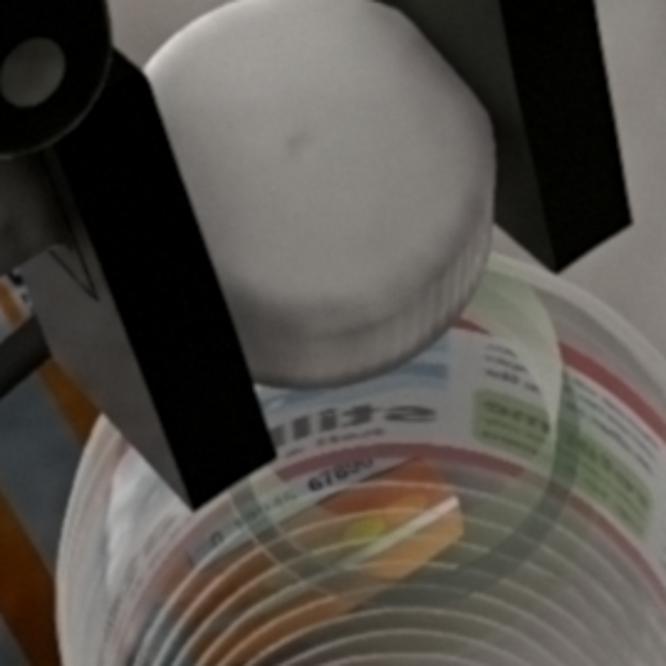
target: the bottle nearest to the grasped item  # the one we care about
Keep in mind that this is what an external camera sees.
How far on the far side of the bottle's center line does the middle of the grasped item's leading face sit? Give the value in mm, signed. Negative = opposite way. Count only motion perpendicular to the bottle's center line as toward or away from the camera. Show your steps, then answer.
Lower end at (305, 218), bottle at (398, 428)
Gap along the axis ≈ 17.0 mm
Pushed straight on, it lands at (315, 317)
Its miss has a component of 116.4 px further from the camera
Scale that way ≈ 11.82 px/mm
Offset = 116.4 / 11.82 = 9.8 mm
So: +9.8

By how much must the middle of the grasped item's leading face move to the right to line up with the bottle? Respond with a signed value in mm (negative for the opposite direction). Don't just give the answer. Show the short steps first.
Lower end at (305, 218), bottle at (398, 428)
Gap along the axis ≈ 17.0 mm
Pushed straight on, it lands at (315, 317)
Its miss has a component of 75.0 px to the left
Scale that way ≈ 12.89 px/mm
Offset = 75.0 / 12.89 = 5.8 mm
So: +5.8

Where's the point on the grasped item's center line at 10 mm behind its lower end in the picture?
(303, 153)

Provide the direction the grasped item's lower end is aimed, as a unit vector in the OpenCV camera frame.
[0.03, 0.47, 0.88]

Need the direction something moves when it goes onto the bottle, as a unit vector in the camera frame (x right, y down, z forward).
[0.06, 0.46, 0.88]

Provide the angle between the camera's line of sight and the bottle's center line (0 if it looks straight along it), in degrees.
23°

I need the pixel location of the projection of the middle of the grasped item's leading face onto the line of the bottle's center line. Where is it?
(395, 336)

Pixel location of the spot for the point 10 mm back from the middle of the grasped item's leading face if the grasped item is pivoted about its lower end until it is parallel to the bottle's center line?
(299, 153)
